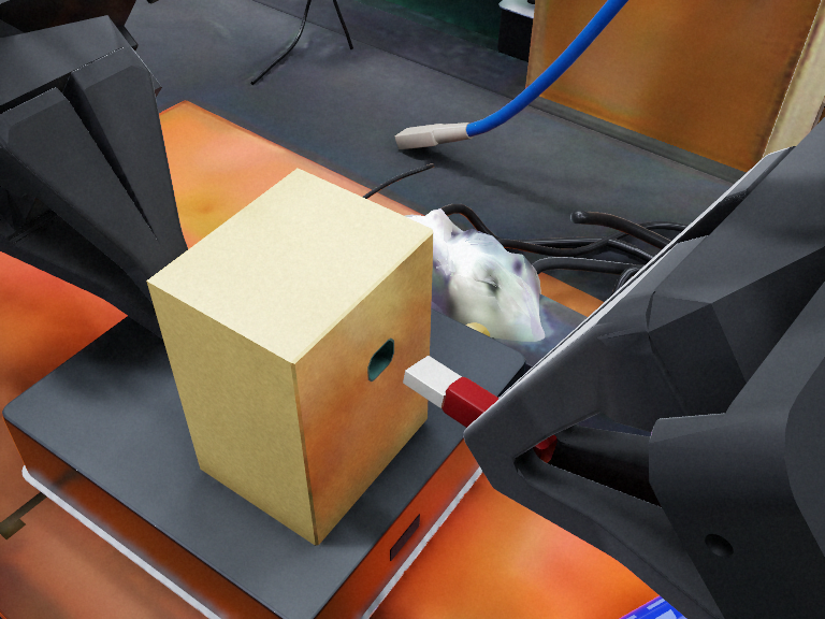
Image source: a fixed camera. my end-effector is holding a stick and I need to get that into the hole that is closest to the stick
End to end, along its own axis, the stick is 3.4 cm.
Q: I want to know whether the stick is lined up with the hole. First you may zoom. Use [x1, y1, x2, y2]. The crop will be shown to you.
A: [320, 280, 520, 480]
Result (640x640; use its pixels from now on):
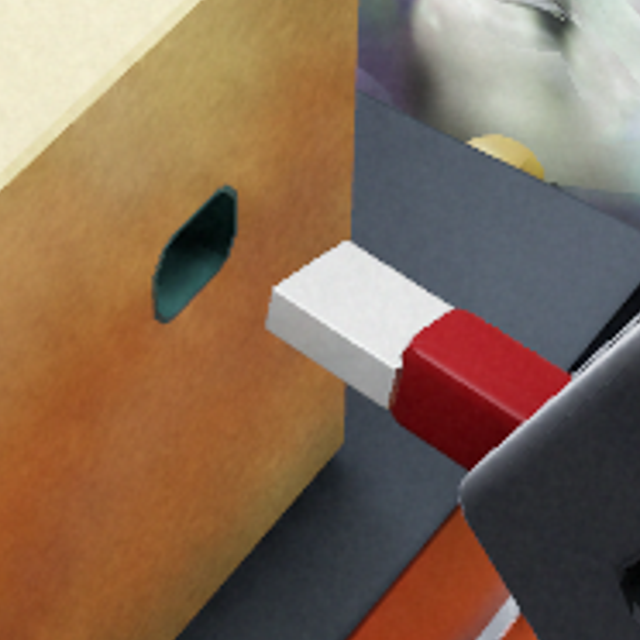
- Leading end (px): (304, 282)
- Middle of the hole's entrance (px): (195, 254)
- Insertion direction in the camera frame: [-0.82, -0.41, 0.40]
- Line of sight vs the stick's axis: 66°
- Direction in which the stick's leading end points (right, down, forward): [-0.76, -0.47, 0.45]
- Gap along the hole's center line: 9.4 mm
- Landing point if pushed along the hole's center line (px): (190, 222)
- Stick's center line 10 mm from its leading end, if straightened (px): (431, 350)
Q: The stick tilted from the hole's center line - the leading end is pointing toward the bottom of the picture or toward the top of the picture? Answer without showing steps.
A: Up
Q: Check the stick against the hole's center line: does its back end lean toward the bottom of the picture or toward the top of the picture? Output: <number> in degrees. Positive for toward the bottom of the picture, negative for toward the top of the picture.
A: 5
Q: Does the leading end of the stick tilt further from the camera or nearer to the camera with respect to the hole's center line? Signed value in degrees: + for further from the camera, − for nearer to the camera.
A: 3
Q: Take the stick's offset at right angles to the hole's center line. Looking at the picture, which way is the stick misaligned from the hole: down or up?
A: Up
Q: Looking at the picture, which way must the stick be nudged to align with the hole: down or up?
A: Down
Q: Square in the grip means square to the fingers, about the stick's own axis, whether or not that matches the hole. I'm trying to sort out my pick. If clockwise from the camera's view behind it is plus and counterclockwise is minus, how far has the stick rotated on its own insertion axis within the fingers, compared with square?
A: 11°
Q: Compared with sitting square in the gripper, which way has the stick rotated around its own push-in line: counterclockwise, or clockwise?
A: It has rotated clockwise, by 11 degrees.
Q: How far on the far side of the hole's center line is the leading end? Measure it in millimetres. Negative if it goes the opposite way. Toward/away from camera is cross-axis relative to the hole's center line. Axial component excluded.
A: -3.4
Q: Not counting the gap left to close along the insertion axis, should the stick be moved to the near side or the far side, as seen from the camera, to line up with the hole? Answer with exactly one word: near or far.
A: far
